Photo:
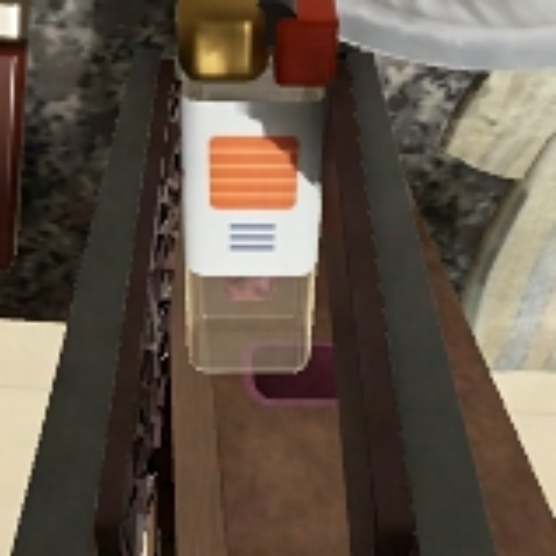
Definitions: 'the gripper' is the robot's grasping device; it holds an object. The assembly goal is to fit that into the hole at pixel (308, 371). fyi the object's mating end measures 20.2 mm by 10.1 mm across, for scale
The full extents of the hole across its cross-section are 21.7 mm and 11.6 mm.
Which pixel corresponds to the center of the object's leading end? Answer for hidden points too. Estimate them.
(248, 351)
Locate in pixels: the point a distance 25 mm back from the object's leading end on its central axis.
(250, 248)
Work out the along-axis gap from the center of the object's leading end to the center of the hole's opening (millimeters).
15.5
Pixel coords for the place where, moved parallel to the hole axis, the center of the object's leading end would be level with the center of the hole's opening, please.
(235, 415)
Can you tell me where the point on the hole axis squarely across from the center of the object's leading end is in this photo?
(323, 310)
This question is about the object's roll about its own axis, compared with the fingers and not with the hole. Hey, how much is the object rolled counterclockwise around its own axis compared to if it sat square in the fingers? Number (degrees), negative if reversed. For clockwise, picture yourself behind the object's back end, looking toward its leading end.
+1
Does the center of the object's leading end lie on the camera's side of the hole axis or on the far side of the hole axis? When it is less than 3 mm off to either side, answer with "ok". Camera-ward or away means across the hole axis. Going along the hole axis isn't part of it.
camera's side
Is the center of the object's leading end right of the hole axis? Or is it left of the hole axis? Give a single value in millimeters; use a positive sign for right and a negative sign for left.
-11.1
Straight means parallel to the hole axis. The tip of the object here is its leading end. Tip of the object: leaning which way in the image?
Right
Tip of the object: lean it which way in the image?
Left
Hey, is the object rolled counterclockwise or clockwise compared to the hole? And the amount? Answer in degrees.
6° clockwise
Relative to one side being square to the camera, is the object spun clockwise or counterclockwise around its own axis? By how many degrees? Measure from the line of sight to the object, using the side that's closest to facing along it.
2° counterclockwise
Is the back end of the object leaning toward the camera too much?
Yes
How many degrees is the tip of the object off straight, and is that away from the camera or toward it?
8°, away from the camera
